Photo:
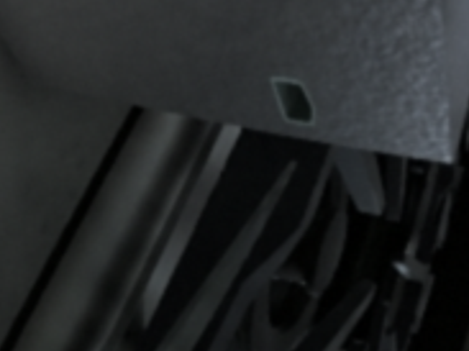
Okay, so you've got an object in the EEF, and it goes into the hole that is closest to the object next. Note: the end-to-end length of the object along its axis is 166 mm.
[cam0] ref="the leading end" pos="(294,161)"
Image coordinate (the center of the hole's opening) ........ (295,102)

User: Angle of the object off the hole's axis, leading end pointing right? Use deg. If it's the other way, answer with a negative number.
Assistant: 7
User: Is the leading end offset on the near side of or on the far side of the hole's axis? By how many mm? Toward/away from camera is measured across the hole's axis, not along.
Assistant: Near side, 7 mm
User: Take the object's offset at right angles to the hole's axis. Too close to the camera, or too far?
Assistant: Too close.
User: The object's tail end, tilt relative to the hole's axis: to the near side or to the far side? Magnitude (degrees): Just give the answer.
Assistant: Near side, 1°
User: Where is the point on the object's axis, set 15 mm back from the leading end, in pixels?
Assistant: (235,259)
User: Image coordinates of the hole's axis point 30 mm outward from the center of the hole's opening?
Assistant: (210,291)
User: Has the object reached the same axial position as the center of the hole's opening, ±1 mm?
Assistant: No
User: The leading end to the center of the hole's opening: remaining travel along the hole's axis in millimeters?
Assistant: 12 mm
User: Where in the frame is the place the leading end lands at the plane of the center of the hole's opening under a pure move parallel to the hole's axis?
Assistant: (325,84)
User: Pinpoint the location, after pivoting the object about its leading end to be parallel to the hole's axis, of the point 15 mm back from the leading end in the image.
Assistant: (248,267)
